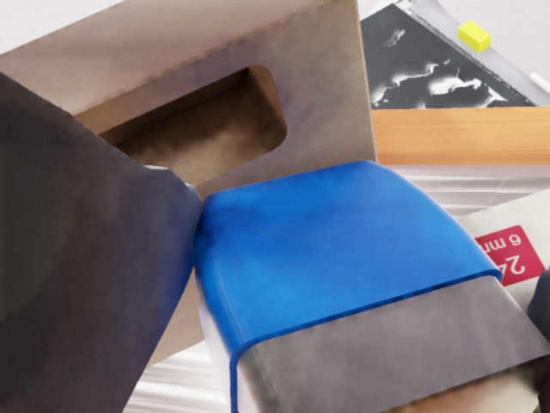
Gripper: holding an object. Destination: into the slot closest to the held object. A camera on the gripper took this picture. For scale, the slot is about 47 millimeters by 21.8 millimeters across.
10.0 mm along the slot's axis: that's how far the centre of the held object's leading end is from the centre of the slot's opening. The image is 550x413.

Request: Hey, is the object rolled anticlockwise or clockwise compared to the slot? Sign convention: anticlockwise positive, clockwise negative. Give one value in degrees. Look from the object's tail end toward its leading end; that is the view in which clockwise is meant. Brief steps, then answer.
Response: Across its leading end, its midline runs from (195, 227) to (370, 186)
Matched to the slot, that would run from (201, 247) to (369, 166)
So it's rolled about 17° clockwise
Answer: -17
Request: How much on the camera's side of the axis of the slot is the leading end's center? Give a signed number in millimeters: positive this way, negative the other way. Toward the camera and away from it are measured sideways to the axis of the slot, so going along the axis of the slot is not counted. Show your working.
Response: Leading end at (286, 206), slot at (164, 155)
Gap along the axis ≈ 10.0 mm
Pushed straight in, it lands at (267, 172)
Its miss has a component of 61.1 px further from the camera
Scale that way ≈ 3.59 px/mm
Offset = 61.1 / 3.59 = 17.0 mm
Answer: -17.0
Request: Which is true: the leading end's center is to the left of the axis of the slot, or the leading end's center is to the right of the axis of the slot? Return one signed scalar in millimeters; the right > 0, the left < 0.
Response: +16.3
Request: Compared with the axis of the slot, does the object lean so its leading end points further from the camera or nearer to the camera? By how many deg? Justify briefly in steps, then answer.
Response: If it were straight, the object would be seen about 52° from end-on
It's seen about 46° from end-on
Its tail end leans 52 - 46 = 6° nearer to the camera, so its leading end points further from the camera
Answer: 6 degrees further
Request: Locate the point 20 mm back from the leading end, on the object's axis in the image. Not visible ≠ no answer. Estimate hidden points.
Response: (329, 277)
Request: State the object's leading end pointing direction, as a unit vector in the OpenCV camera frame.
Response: [-0.36, -0.62, 0.70]
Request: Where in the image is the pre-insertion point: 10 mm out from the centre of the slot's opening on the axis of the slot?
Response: (180, 192)
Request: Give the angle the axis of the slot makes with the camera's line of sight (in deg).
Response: 43
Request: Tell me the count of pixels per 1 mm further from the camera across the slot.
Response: 4.0
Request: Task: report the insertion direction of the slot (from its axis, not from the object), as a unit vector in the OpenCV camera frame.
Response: [-0.38, -0.69, 0.62]
